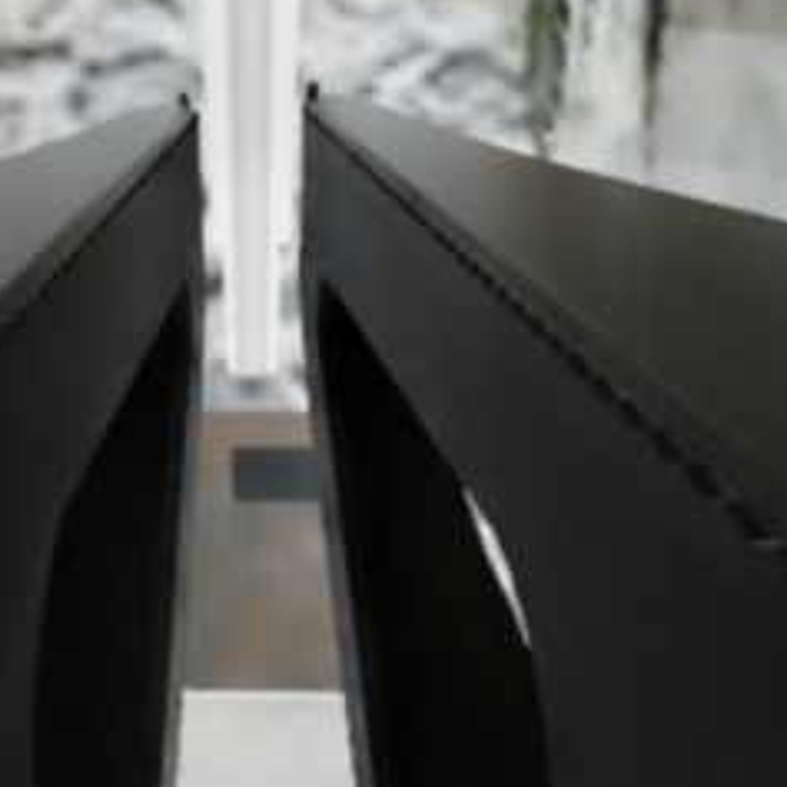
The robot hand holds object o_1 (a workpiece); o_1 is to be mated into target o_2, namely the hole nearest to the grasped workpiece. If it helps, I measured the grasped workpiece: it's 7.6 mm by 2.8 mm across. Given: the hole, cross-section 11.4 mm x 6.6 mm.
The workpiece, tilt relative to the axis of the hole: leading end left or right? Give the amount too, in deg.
0°

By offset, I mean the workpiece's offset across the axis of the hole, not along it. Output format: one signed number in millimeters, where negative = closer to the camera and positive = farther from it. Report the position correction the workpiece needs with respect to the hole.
-2.9

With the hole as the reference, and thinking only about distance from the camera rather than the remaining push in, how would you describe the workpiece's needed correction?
Closer to the camera

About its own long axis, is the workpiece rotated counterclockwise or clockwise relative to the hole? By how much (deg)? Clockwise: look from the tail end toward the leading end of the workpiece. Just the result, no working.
0°

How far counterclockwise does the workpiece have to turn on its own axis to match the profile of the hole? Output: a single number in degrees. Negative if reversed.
0

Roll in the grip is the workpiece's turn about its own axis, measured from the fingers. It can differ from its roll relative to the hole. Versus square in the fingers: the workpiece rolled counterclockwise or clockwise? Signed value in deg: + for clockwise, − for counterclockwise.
-1

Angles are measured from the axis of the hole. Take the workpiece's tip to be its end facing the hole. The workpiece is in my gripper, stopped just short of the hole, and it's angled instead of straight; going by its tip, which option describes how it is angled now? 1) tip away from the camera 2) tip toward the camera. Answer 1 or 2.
1

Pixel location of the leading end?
[251, 362]

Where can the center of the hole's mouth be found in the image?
[278, 473]

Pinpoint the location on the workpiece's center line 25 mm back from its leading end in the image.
[250, 226]

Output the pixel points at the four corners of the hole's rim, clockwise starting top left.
[230, 446], [321, 446], [327, 501], [232, 501]

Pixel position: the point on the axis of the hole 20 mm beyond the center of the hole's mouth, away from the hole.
[279, 380]

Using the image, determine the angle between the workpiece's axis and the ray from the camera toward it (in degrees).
29

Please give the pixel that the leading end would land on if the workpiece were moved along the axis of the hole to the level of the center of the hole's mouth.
[253, 448]

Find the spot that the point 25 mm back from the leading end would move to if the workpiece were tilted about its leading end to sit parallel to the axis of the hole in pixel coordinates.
[249, 216]
